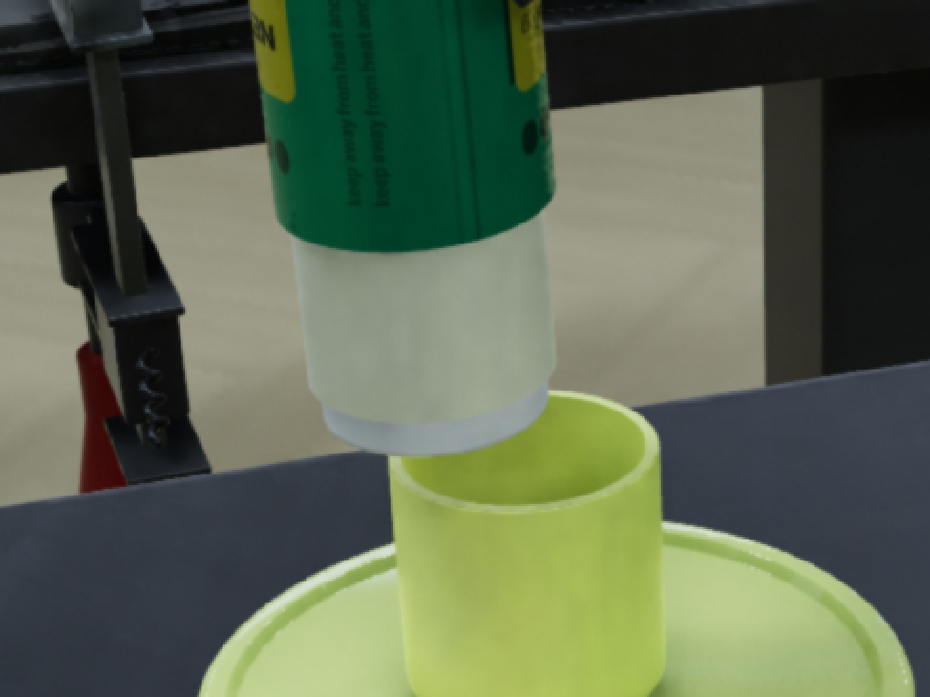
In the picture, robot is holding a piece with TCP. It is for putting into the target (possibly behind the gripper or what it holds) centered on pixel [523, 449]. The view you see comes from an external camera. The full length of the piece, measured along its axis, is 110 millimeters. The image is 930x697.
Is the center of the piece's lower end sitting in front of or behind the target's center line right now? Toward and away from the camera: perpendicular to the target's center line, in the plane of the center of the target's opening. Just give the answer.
in front

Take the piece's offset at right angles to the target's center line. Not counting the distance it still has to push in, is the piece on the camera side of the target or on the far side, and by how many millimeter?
On the camera side, 7.6 mm.
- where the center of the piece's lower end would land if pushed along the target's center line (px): (441, 485)
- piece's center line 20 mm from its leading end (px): (419, 240)

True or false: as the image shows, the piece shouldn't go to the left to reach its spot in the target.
True

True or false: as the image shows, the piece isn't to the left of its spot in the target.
False
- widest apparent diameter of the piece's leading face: 226 px
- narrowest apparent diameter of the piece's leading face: 98 px
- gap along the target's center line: 9.4 mm
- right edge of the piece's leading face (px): (549, 399)

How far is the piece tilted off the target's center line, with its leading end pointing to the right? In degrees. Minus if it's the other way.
1

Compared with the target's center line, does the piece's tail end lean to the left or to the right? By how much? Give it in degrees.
1° left
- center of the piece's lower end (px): (436, 409)
